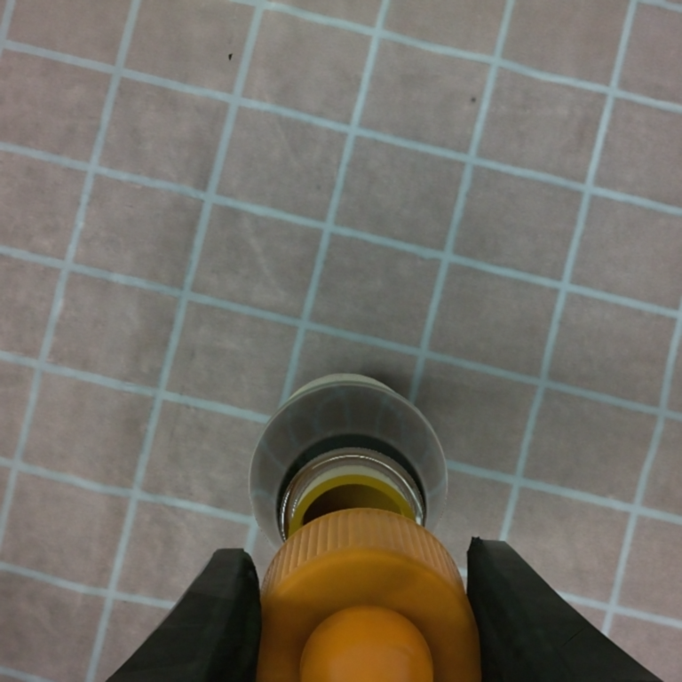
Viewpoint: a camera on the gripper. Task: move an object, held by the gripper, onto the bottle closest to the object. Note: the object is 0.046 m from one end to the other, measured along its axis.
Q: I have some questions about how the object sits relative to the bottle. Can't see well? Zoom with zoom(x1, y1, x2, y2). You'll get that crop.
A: zoom(210, 372, 520, 682)
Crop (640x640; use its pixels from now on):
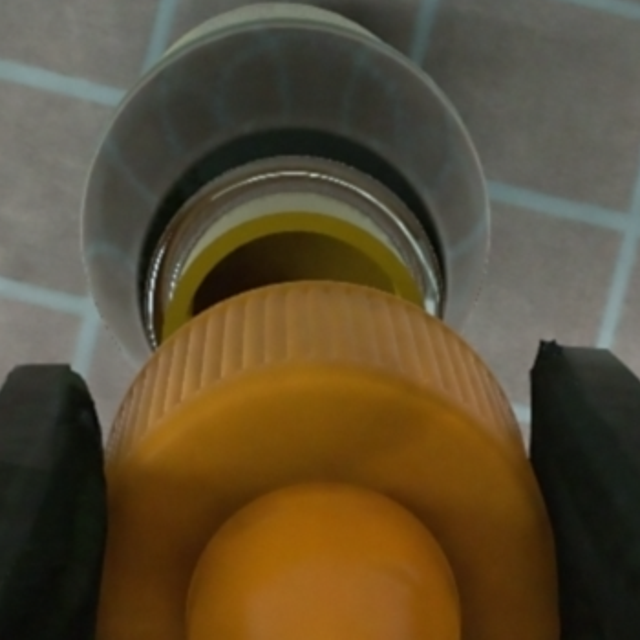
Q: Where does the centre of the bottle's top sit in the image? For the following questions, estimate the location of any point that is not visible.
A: x=296, y=347
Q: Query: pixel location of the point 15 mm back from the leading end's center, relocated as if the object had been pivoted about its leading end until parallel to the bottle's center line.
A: x=322, y=568
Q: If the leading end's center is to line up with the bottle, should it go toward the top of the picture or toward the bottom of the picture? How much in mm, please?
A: 2.5 mm up
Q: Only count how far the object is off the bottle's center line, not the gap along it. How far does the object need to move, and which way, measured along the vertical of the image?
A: 2.5 mm toward the top
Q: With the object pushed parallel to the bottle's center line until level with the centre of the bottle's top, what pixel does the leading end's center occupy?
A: x=302, y=373
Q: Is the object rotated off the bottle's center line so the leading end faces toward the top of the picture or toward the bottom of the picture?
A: Up
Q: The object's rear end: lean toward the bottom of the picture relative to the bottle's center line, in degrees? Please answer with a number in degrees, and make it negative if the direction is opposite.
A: +3
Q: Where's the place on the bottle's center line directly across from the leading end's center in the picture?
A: x=306, y=456
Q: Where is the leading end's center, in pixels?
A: x=314, y=490
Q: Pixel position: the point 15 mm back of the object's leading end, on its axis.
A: x=322, y=582
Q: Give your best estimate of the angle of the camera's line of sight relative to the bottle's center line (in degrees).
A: 14
